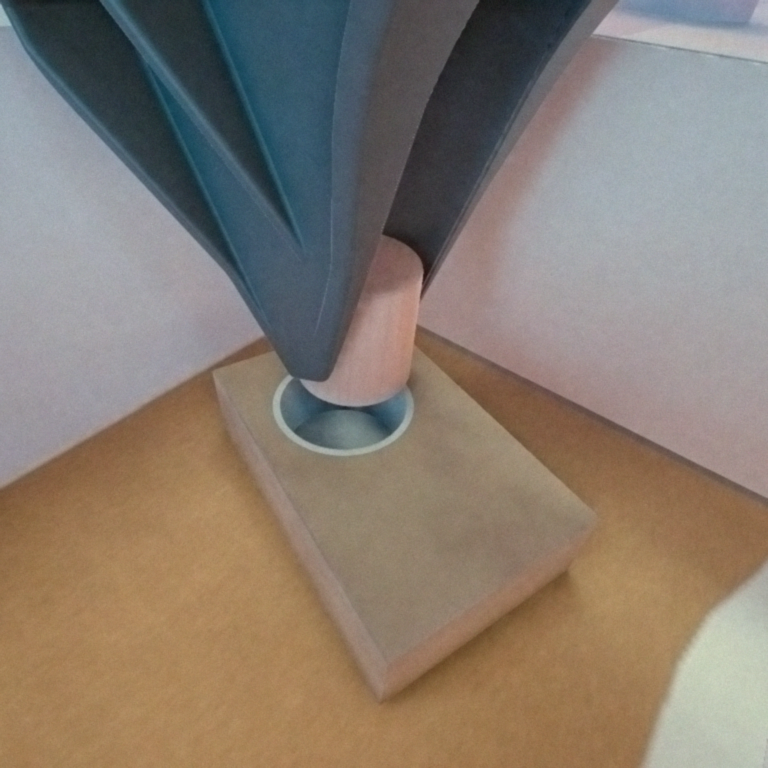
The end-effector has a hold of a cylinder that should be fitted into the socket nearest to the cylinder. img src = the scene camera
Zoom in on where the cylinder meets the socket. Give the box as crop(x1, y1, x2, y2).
crop(230, 260, 470, 500)
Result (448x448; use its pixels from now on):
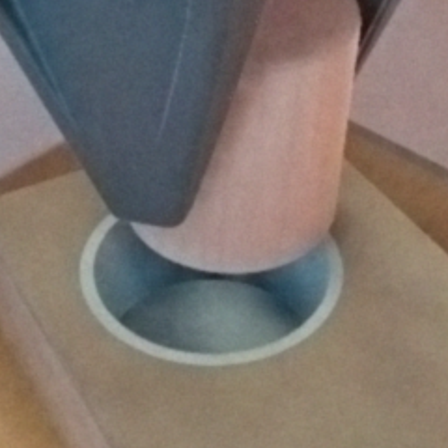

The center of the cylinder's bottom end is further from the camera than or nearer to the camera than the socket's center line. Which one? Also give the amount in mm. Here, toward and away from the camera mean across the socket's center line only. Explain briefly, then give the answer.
Bottom at [231, 198], socket at [212, 263]
Gap along the axis ≈ 1.4 mm
Pushed straight in, it lands at [230, 206]
Its miss has a component of 57.3 px further from the camera
Scale that way ≈ 5.07 px/mm
Offset = 57.3 / 5.07 = 11.3 mm
Answer: 11.3 mm further

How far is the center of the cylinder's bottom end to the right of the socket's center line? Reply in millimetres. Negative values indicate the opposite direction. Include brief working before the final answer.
Bottom at [231, 198], socket at [212, 263]
Gap along the axis ≈ 1.4 mm
Pushed straight in, it lands at [230, 206]
Its miss has a component of 16.4 px to the right
Scale that way ≈ 7.52 px/mm
Offset = 16.4 / 7.52 = 2.2 mm
Answer: 2.2

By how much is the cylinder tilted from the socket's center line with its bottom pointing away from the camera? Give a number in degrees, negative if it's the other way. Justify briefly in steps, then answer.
Bottom at [231, 198]
10 mm back along its center line: [233, 140]
If it were straight, that would be at [232, 139]
The difference has a component of 0.8 px nearer to the camera
At about 4.64 px/mm, that's 0.8 / 4.64 = 0.2 mm
Its rear end leans asin(0.2 / 10) = 1° that way, so its bottom points further from the camera
Answer: 1
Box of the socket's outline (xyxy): [93, 188, 329, 354]
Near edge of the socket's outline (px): [209, 354]
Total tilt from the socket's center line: 1 degree
